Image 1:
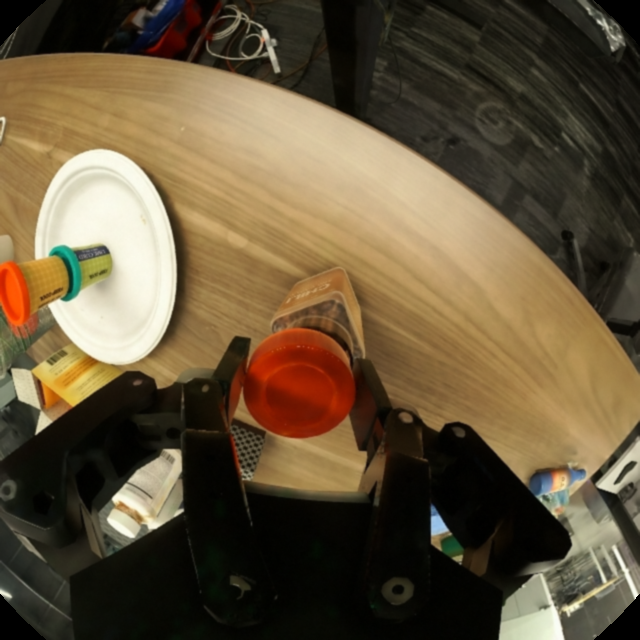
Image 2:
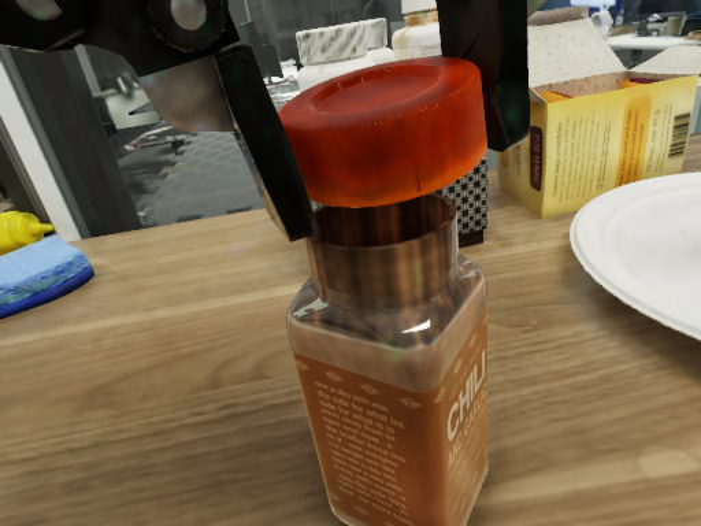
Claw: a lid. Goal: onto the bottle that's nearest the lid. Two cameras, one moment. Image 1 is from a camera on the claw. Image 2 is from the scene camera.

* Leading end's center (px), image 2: (387, 158)

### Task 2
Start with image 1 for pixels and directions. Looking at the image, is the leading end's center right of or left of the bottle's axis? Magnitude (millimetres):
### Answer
Left, 4.6 mm

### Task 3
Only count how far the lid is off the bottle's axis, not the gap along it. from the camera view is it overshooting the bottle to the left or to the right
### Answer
to the left
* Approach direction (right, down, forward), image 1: [0.09, -0.36, 0.93]
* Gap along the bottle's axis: 12.6 mm
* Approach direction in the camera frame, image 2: [0.14, 0.87, 0.46]
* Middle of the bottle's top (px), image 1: (313, 363)
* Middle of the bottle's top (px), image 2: (377, 214)
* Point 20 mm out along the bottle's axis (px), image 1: (307, 387)
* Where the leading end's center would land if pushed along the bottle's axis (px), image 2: (393, 208)

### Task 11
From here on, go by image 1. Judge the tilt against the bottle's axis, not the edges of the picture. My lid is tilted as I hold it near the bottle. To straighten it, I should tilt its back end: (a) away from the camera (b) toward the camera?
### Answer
a

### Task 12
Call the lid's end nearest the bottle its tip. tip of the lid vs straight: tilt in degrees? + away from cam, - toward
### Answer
+4.9°
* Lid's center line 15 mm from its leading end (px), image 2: (375, 93)
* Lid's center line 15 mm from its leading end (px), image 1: (299, 395)

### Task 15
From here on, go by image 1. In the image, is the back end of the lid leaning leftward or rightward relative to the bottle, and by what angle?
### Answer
Rightward, 7.6°

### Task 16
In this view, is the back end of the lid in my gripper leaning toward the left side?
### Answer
No
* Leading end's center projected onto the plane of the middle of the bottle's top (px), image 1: (303, 362)
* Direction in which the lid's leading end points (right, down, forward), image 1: [-0.06, -0.31, 0.95]
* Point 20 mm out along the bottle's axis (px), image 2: (367, 130)
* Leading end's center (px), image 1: (299, 376)
